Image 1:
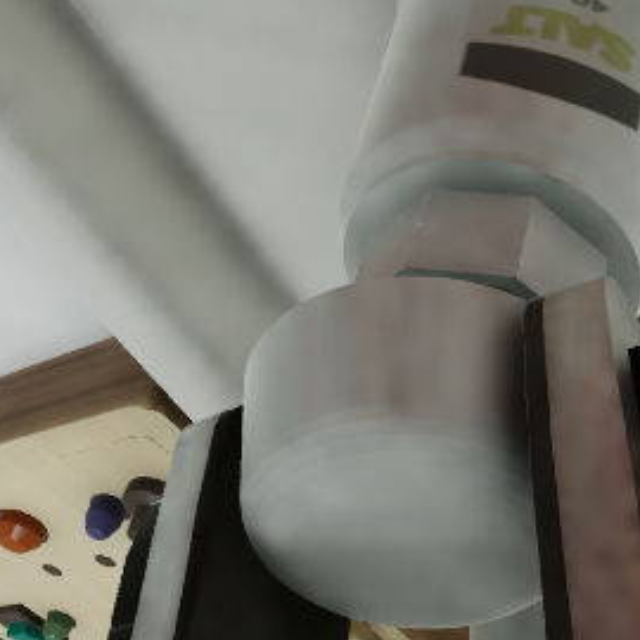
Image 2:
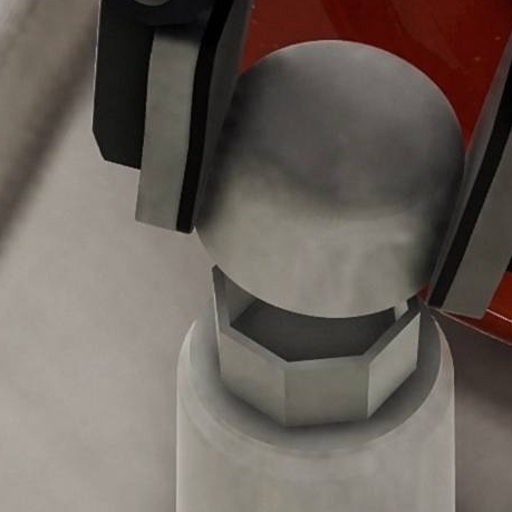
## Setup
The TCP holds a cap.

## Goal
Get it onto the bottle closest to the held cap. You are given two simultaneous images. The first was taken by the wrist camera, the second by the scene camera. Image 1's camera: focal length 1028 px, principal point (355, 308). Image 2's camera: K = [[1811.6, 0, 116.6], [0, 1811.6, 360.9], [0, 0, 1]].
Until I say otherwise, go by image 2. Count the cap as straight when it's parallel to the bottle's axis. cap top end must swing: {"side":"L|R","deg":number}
{"side":"L","deg":9}
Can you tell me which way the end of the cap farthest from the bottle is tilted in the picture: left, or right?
Right
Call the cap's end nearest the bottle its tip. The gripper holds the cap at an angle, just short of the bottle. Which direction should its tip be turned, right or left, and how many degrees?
Right, 9 degrees
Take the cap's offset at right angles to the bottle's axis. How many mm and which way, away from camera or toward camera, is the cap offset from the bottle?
5.0 mm away from the camera.
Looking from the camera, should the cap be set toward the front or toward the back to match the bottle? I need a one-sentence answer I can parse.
It should be set toward the front.
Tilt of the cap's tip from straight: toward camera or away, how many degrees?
Away, 6°
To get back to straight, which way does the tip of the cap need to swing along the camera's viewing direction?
Toward the camera
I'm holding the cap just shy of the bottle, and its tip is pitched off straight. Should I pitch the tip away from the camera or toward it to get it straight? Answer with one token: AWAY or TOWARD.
TOWARD
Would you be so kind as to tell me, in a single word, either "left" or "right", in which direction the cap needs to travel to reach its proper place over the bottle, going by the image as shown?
left
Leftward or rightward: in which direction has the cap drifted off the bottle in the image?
Rightward
